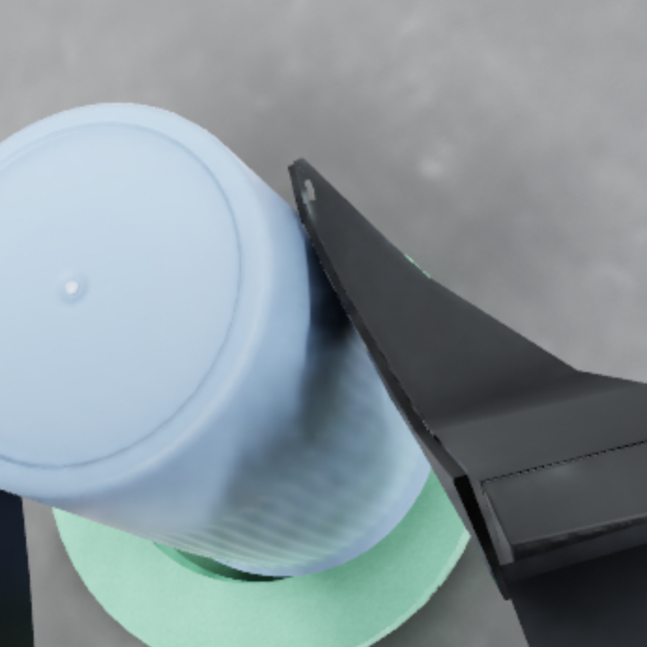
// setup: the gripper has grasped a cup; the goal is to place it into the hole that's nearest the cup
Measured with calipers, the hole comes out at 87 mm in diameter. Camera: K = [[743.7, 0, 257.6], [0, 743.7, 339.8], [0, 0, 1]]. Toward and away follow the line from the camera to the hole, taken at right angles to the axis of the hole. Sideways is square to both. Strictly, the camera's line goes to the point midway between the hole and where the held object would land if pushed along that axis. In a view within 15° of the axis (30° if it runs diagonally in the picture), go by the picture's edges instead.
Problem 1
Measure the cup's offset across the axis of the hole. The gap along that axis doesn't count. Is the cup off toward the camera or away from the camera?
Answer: toward the camera
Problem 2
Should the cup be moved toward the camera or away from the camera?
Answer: away from the camera
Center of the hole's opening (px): [247, 425]
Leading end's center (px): [280, 412]
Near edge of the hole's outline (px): [381, 500]
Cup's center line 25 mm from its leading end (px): [252, 395]
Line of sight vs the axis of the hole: 21°
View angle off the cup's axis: 18°
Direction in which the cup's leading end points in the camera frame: [0.30, 0.26, 0.92]
